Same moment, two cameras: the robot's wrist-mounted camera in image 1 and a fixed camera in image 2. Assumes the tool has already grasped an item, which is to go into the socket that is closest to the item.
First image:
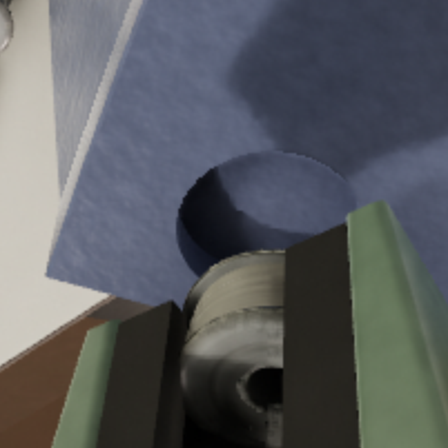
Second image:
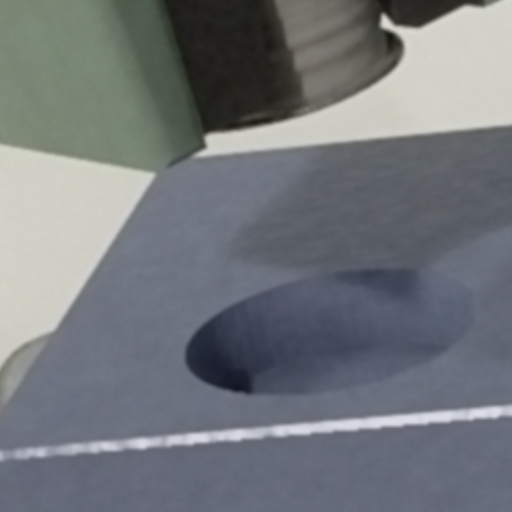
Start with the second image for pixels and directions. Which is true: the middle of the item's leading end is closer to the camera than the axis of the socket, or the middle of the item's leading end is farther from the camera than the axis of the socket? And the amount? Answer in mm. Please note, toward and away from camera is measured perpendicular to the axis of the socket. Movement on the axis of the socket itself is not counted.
farther, 1.8 mm
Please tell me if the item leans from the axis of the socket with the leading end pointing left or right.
right
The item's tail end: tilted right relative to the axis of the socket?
no
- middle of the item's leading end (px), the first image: x=275, y=319
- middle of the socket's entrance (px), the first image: x=269, y=230
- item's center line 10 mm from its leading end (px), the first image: x=273, y=377
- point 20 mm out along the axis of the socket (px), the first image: x=276, y=328
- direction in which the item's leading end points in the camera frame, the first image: [0.00, -0.67, 0.75]
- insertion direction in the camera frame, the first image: [-0.07, -0.67, 0.74]
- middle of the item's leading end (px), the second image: x=274, y=88
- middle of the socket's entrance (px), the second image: x=331, y=328
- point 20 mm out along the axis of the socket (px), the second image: x=282, y=99
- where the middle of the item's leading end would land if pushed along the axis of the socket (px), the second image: x=325, y=321
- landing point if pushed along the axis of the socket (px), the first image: x=268, y=219
